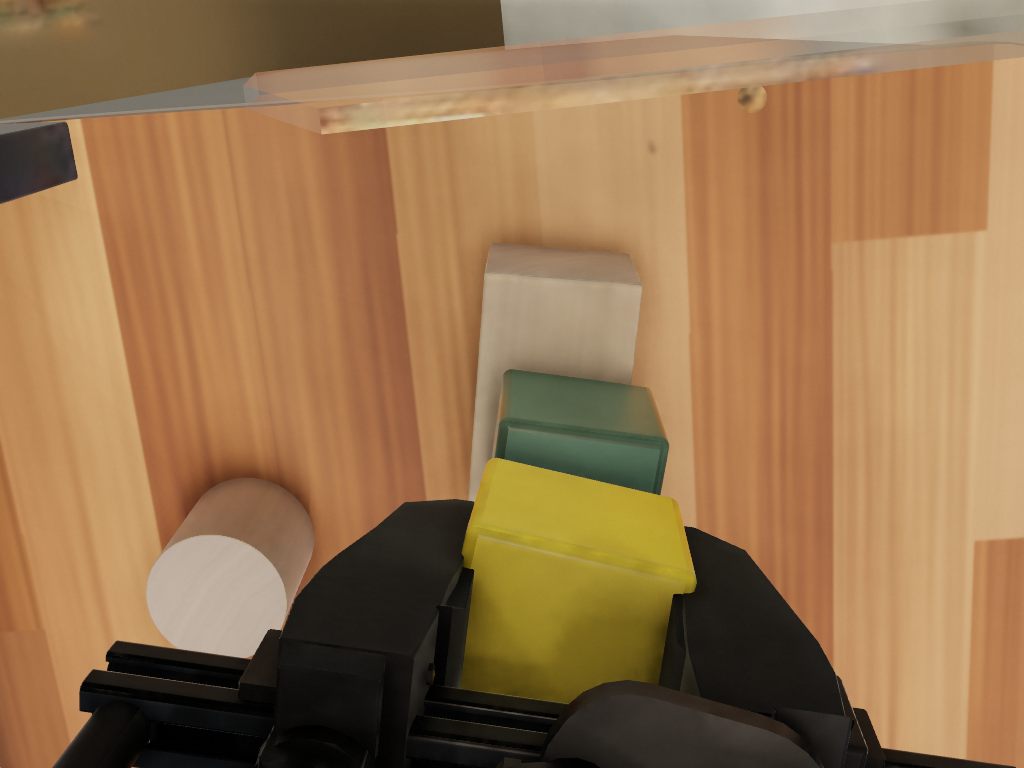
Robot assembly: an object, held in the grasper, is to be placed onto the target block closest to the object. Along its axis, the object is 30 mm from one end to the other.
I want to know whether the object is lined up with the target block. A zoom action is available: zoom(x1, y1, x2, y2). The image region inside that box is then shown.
zoom(420, 330, 850, 760)
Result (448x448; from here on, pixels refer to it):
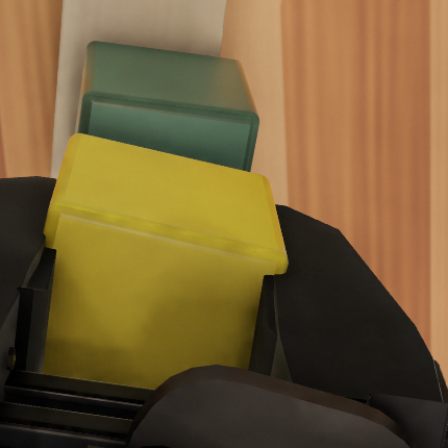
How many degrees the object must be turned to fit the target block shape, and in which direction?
5° counterclockwise
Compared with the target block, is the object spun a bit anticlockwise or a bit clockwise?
clockwise
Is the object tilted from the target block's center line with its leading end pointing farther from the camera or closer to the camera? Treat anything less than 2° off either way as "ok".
farther
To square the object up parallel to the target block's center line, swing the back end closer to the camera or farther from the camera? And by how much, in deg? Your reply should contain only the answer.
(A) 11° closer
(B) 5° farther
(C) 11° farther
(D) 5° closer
B
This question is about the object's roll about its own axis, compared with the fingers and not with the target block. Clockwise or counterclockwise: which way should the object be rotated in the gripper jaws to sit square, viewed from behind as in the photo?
Counterclockwise
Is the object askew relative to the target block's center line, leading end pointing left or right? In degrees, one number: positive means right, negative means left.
2
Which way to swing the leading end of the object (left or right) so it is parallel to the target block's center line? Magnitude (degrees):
2° left
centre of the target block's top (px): [159, 188]
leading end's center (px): [149, 242]
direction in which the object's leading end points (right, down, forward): [0.06, -0.22, 0.97]
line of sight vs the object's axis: 21°
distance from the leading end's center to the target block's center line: 2.2 mm
